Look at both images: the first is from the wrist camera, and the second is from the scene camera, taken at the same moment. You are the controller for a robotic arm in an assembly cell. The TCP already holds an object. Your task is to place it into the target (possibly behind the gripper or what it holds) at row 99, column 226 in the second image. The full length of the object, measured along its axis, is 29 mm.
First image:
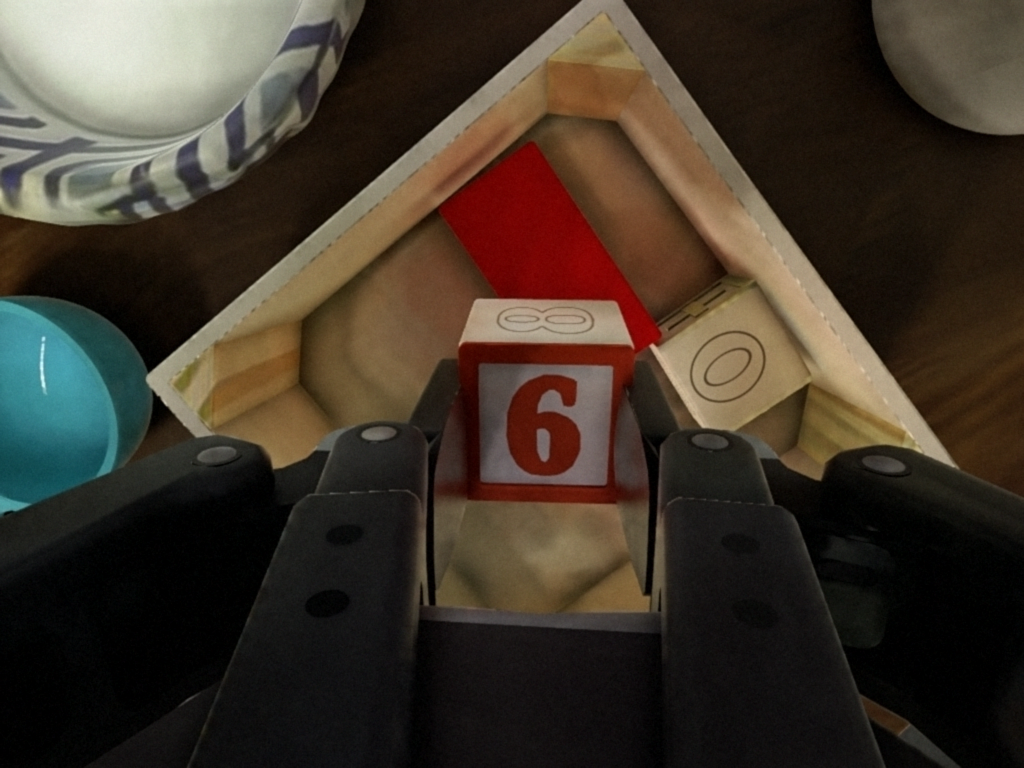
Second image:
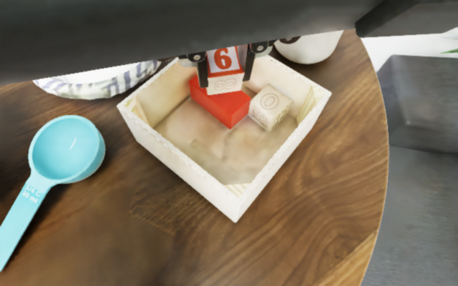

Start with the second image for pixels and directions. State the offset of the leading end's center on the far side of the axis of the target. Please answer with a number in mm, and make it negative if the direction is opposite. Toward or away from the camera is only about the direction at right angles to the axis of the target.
15
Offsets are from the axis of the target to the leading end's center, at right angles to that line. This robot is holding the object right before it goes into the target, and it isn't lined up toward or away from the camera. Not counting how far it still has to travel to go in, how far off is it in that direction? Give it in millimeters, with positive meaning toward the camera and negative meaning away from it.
-15 mm
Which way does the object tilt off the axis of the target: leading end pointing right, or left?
left
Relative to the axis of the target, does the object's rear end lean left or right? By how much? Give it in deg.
right, 2°
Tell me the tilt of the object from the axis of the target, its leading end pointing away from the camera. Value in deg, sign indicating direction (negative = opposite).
10
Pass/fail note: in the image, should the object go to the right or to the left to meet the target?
To the right
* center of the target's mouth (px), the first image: [551, 430]
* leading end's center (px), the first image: [544, 367]
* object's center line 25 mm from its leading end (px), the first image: [543, 416]
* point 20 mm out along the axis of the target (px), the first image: [552, 457]
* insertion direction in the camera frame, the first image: [0.05, -0.19, 0.98]
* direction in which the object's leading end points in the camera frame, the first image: [0.05, -0.36, 0.93]
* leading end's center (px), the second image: [221, 78]
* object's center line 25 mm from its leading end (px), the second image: [222, 61]
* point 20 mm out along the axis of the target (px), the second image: [227, 84]
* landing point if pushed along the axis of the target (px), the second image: [221, 85]
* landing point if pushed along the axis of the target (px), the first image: [544, 360]
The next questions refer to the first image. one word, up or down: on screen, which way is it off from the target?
up
